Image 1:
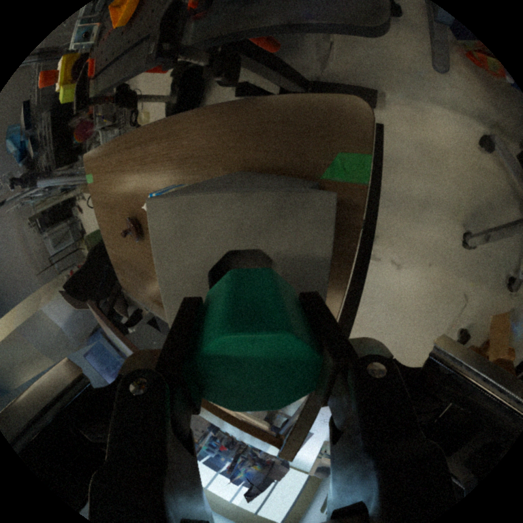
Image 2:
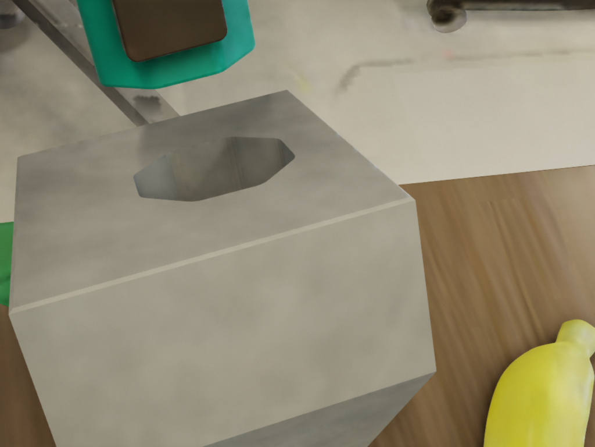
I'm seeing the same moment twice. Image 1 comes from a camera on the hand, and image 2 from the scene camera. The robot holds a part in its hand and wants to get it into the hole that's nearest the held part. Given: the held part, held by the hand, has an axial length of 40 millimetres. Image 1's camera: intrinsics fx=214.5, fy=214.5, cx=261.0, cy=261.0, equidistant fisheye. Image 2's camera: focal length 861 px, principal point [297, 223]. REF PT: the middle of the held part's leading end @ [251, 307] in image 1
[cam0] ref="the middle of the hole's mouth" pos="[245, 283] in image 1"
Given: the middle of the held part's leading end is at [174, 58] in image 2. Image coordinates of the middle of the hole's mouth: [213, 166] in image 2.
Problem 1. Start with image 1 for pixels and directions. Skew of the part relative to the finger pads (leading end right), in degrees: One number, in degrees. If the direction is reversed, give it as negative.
-1

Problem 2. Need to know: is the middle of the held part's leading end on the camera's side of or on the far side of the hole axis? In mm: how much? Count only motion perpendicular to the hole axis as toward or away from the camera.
3 mm to the camera's side

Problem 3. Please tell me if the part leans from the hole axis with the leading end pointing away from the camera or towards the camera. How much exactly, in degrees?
2° away

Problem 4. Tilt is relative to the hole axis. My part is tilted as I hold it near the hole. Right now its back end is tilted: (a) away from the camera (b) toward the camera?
b

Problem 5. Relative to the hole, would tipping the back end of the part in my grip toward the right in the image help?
Yes
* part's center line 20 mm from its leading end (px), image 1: [253, 337]
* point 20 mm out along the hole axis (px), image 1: [249, 302]
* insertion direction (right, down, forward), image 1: [-0.16, -0.36, 0.92]
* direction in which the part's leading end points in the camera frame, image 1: [-0.08, -0.35, 0.93]
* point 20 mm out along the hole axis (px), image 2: [195, 90]
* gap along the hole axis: 29 mm
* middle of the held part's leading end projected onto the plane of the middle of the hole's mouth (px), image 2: [200, 169]
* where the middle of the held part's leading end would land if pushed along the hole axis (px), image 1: [245, 278]
